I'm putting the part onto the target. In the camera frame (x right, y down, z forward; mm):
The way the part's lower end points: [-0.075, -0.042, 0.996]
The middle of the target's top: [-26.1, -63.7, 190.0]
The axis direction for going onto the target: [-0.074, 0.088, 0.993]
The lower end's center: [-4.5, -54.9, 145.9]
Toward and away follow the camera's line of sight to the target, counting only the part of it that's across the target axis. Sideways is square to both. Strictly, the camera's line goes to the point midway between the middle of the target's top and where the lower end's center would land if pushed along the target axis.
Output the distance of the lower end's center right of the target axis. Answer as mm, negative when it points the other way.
18
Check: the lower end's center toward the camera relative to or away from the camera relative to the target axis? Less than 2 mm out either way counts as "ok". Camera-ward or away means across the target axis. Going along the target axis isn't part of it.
Toward
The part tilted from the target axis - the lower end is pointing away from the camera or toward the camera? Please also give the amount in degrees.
7.4 deg away
